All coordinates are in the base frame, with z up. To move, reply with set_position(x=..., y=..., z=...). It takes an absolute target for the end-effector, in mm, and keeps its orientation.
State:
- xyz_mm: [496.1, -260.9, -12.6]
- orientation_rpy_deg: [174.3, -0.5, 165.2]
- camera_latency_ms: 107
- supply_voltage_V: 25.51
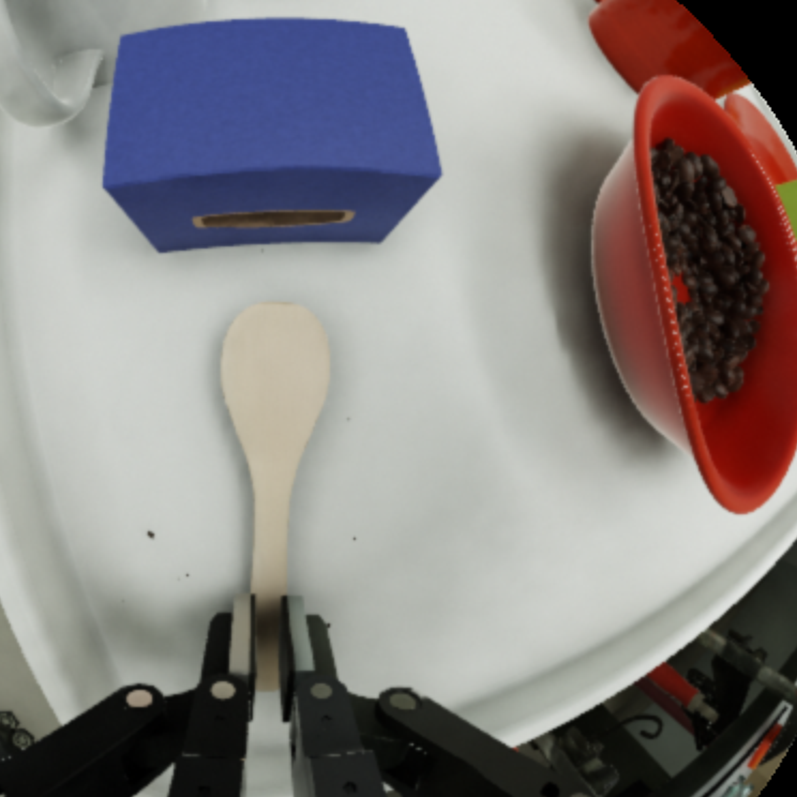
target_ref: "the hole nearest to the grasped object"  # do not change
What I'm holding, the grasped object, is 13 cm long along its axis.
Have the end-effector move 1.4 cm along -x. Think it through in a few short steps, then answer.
Now at [496.1, -260.9, -12.6]
Move by [-14.0, 0.0, 0.0]
x: 496.1 - 14.0 = 482.1
y: -260.9 + 0.0 = -260.9
z: -12.6 + 0.0 = -12.6
Answer: set_position(x=482.1, y=-260.9, z=-12.6)
